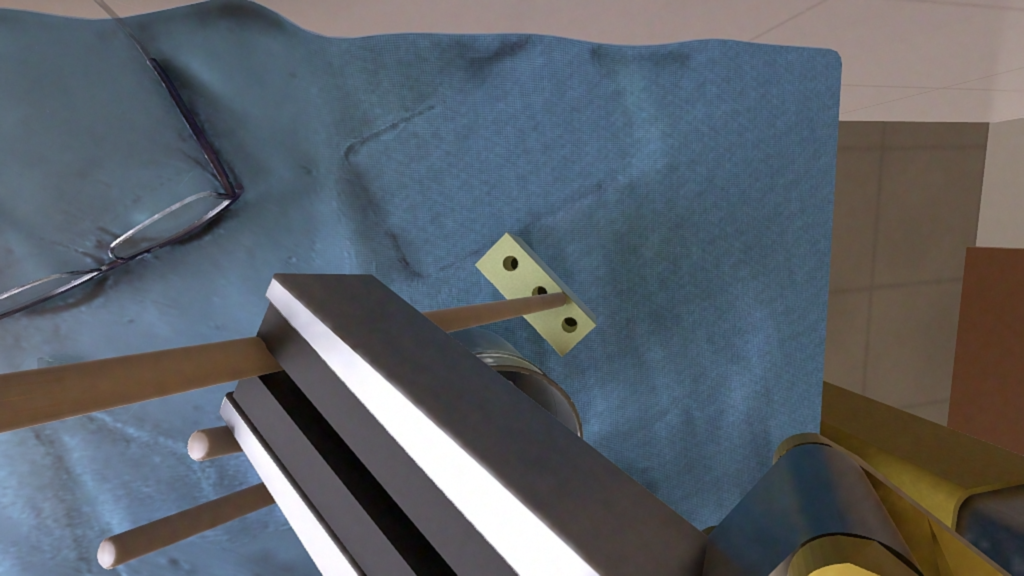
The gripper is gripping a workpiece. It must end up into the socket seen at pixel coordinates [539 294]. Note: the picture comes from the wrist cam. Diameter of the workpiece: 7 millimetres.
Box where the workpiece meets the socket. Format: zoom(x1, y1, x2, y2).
zoom(530, 230, 640, 340)
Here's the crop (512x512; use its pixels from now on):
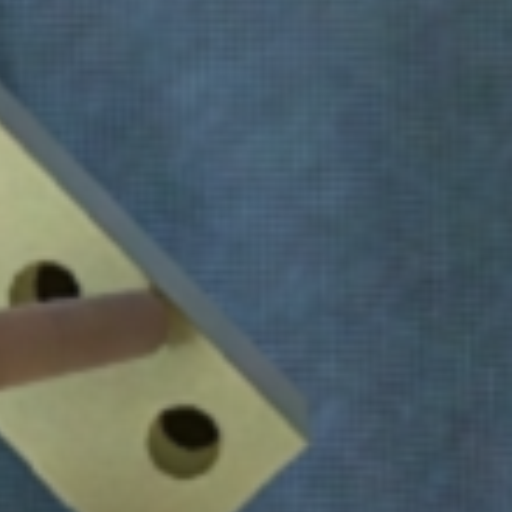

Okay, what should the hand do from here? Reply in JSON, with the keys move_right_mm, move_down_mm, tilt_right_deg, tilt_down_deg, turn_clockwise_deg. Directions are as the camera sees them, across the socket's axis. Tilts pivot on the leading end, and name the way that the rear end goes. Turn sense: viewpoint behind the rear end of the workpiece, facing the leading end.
{"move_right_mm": -9.7, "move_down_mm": -2.4, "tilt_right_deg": 16, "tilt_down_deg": 0, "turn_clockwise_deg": 0}
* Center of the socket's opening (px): (44, 298)
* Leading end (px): (139, 323)
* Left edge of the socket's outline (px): (7, 297)
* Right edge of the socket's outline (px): (82, 298)
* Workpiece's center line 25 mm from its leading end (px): (41, 341)
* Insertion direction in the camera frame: [0.18, -0.05, 0.98]
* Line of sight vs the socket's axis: 8°
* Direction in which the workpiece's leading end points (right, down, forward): [0.44, -0.04, 0.89]

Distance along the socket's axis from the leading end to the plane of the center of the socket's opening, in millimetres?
Can't tell exactly from nearly end-on: about 0 to 12 mm. A side view would help.
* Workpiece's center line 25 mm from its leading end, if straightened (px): (118, 344)
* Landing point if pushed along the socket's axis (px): (140, 322)
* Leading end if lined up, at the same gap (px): (42, 299)
